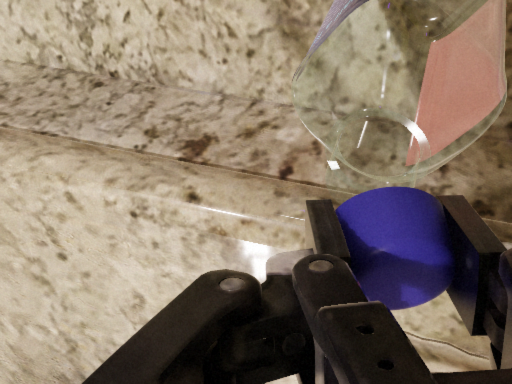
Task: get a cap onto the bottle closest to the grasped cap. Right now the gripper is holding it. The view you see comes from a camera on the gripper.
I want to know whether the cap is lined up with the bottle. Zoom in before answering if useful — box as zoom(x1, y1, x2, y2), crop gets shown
zoom(240, 80, 500, 340)
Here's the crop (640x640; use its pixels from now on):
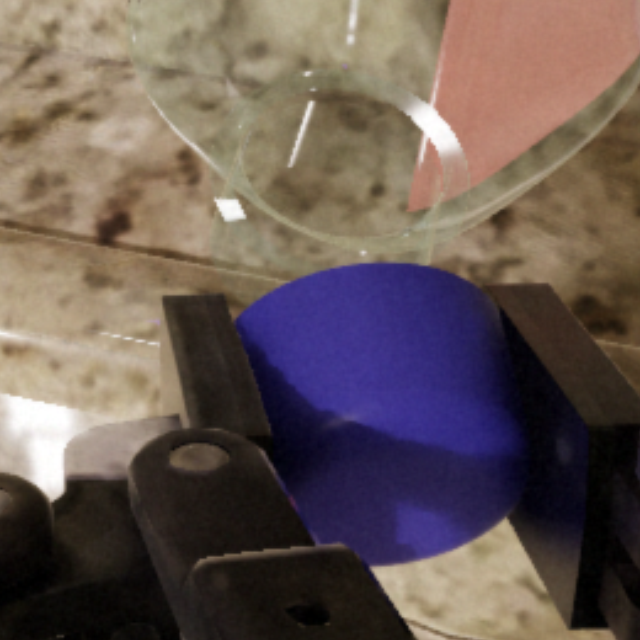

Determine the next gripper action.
Tilt the cap's back end 19 degrees to the left and 8 degrees toward the viewer, pivoting on its leading end. Shift the cap 7.0 mm to the left and 1.5 mm toward the viewer. Then guide it straight on.
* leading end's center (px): (357,351)
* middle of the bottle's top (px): (316,254)
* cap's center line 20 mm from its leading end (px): (388,508)
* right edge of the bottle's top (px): (427,280)
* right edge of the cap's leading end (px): (498,349)
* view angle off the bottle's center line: 40 degrees
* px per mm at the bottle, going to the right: 8.7
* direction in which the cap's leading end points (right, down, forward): [-0.02, -0.76, 0.64]
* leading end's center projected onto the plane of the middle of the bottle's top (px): (373,278)
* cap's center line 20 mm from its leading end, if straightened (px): (327,485)
